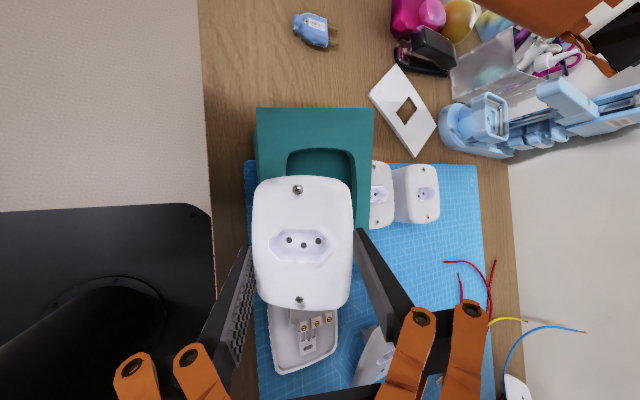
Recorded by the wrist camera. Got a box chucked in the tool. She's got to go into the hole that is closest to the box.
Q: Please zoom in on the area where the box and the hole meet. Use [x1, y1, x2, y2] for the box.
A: [210, 130, 440, 360]
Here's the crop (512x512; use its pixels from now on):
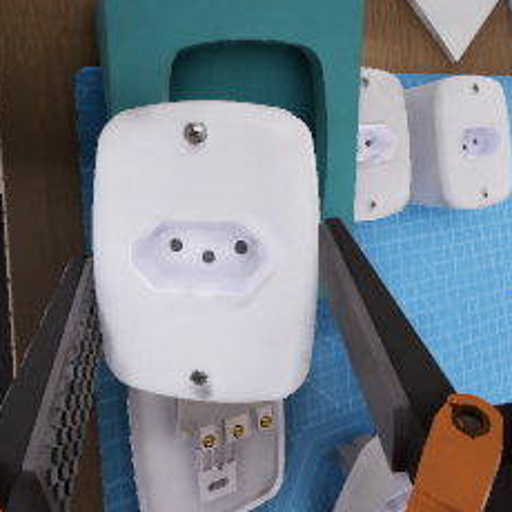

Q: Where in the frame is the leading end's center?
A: [234, 221]

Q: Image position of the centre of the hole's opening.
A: [245, 150]

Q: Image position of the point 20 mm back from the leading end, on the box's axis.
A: [221, 234]

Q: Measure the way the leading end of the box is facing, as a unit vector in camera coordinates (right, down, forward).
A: [0.18, -0.07, 0.98]

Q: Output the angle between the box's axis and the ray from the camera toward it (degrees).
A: 16.4 degrees

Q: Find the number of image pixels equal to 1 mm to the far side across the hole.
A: 2.6

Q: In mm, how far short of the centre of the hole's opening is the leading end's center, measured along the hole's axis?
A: Hard to tell when looking along the axis: roughly 11 to 30 mm. A side view would settle it.

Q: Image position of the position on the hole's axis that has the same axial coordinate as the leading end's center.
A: [248, 158]

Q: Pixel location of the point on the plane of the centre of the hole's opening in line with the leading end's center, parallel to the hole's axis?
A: [232, 208]

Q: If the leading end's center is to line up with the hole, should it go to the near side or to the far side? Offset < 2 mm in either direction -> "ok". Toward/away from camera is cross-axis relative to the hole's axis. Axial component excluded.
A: near side

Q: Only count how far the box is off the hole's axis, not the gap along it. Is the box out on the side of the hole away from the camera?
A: Yes

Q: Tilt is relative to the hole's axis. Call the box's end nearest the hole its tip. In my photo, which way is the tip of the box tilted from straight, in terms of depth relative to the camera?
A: Away from the camera

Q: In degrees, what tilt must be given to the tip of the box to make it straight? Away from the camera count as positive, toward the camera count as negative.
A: -10.3°

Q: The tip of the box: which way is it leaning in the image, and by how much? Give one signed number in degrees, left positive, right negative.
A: -12.1°

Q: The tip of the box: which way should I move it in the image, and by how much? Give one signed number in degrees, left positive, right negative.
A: 12.1°
